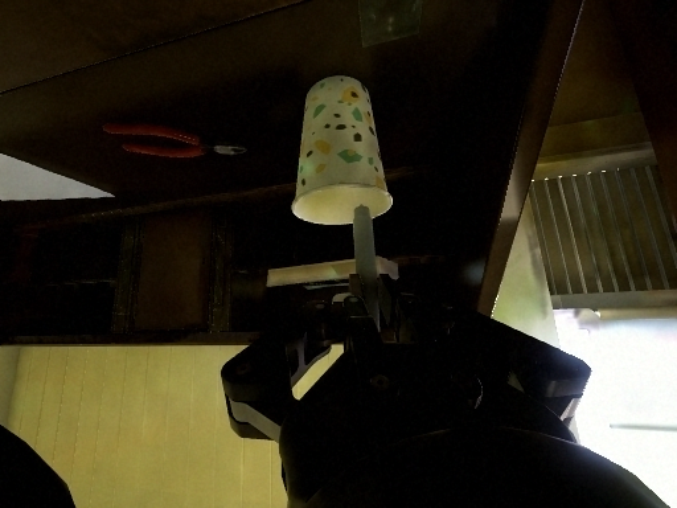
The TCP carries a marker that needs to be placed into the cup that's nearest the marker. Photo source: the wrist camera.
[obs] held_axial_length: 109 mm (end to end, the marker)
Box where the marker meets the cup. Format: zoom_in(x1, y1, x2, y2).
zoom_in(220, 50, 510, 340)
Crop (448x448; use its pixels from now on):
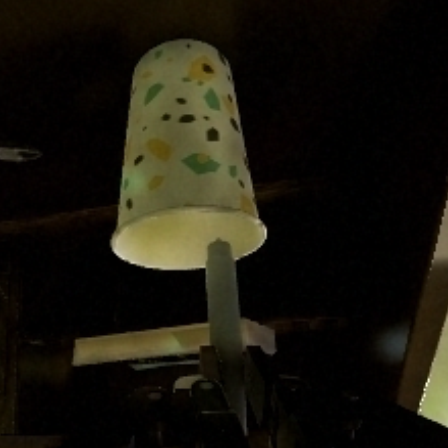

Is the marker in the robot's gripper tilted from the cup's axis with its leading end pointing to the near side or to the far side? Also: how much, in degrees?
far side, 14.5°

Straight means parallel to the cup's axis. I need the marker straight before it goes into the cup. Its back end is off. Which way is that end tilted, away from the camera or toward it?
Toward the camera.

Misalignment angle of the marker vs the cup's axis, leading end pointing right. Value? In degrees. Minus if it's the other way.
0.5

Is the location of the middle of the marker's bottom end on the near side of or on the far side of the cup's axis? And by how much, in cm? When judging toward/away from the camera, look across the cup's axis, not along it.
Hard to tell from this view: somewhere between 1.40 cm to the near side and 0.00 cm. A closer look or another angle would help.
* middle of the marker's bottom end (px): (218, 238)
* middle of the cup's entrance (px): (188, 245)
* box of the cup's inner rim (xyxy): [116, 212, 262, 267]
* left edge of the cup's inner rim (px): (118, 250)
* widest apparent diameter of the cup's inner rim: 146 px
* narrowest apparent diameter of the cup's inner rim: 54 px
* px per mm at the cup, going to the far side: 0.6
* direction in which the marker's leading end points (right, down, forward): [-0.02, -0.91, 0.41]
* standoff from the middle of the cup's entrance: 0.01 cm
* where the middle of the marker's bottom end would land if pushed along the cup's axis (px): (218, 238)
